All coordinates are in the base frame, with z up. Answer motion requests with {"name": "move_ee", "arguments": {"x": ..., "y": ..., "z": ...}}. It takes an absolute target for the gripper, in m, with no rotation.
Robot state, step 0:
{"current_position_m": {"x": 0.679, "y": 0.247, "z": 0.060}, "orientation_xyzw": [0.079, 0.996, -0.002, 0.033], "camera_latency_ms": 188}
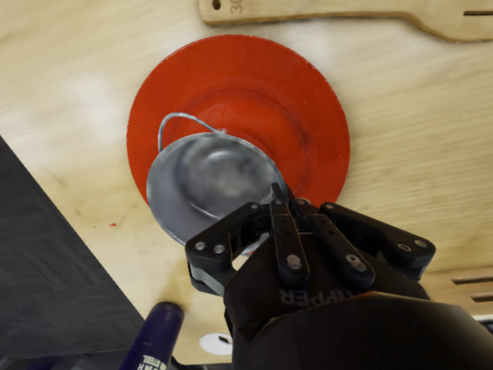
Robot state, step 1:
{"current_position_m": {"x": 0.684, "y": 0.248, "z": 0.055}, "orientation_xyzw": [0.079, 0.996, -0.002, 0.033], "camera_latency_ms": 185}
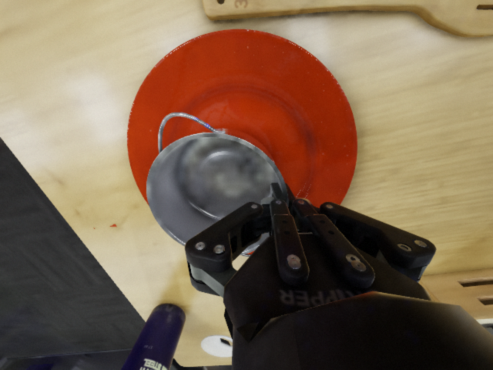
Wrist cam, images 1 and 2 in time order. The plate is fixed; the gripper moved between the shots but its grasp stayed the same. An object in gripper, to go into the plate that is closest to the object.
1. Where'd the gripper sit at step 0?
{"x": 0.679, "y": 0.247, "z": 0.060}
